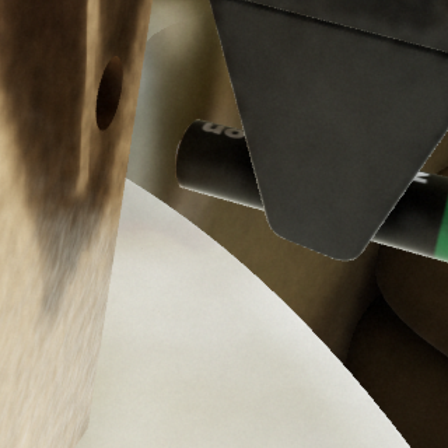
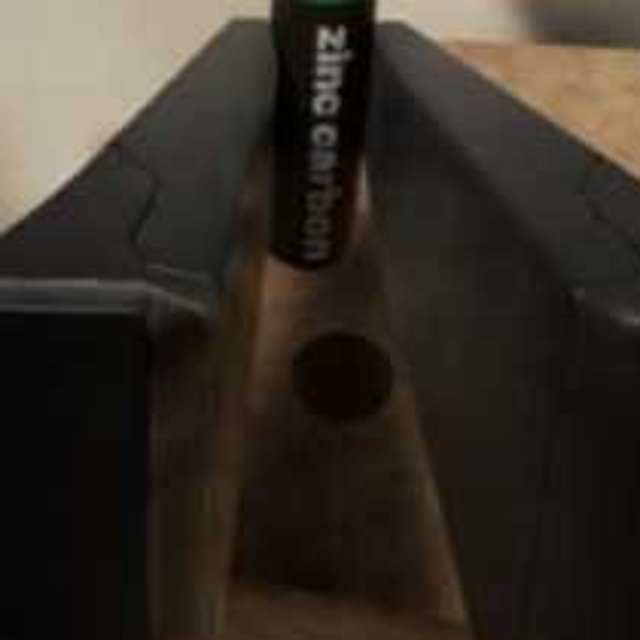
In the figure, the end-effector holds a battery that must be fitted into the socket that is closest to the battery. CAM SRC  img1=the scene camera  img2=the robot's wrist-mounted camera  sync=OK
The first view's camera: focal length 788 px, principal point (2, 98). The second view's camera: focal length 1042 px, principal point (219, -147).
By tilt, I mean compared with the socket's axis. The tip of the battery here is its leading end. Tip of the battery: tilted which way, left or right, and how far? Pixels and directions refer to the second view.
6° to the left
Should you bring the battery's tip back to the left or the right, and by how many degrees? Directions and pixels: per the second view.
The right, 6°
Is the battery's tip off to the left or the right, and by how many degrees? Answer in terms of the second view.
The left, 6°
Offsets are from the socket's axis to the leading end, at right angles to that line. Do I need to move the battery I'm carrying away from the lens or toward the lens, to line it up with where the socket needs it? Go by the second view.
I need to move it toward the lens.
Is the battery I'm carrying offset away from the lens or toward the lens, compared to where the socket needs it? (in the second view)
It's offset away from the lens.
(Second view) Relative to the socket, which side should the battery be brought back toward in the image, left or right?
Right
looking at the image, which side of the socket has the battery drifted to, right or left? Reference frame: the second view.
left
